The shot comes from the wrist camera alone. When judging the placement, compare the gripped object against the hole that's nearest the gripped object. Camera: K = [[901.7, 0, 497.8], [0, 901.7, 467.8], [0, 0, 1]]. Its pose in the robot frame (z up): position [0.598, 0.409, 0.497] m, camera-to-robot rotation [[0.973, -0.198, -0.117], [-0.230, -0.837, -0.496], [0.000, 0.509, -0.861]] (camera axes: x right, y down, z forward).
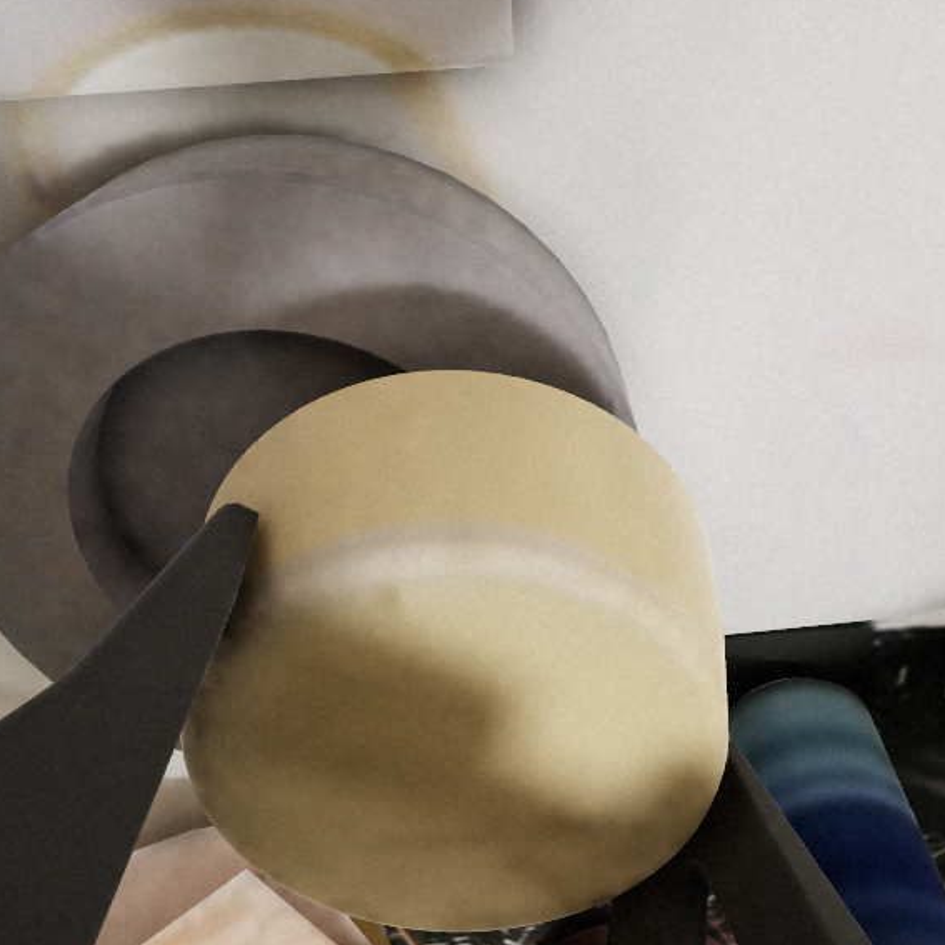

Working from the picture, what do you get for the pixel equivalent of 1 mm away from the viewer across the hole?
5.3

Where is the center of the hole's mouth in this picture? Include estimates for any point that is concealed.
(293, 535)

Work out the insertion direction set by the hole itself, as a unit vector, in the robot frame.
[0.00, 0.00, -1.00]

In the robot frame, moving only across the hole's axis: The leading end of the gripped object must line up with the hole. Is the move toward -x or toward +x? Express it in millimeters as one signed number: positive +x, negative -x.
-27

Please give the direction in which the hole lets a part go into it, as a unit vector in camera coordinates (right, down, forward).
[0.00, -0.51, 0.86]

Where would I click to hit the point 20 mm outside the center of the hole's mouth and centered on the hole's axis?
(264, 620)

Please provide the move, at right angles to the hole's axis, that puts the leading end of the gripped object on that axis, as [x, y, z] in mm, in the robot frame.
[-27.1, 0.1, 0.0]

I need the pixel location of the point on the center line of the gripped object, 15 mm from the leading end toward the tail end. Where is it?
(456, 684)

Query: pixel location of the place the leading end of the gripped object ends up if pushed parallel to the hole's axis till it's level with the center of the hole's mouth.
(464, 502)

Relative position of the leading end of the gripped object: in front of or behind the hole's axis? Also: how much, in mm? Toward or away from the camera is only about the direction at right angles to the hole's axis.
12 mm in front

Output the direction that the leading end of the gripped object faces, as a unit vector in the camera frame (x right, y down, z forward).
[-0.02, -0.51, 0.86]

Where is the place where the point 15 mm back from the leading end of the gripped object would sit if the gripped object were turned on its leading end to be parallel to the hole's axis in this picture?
(453, 683)

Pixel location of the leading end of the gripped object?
(458, 600)

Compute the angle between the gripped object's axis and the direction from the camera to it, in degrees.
39
